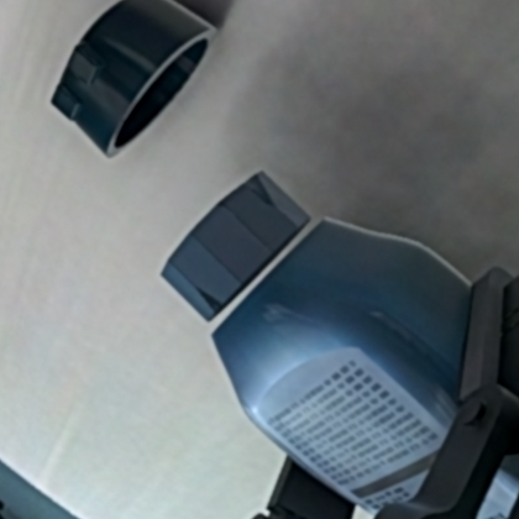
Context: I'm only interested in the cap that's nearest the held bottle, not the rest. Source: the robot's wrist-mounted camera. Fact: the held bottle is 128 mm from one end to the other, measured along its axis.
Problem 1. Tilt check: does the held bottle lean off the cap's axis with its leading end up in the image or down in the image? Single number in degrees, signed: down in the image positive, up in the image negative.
-5
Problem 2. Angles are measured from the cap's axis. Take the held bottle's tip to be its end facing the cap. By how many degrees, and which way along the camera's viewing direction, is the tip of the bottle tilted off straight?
10° away from the camera
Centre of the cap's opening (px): (161, 93)
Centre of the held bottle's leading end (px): (212, 224)
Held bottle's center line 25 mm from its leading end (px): (286, 297)
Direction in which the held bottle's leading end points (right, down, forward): [-0.72, -0.70, 0.04]
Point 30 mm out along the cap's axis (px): (254, 172)
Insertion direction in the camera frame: [-0.75, -0.64, -0.13]
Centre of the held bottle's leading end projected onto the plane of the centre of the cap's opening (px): (118, 143)
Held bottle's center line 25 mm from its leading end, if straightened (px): (292, 289)
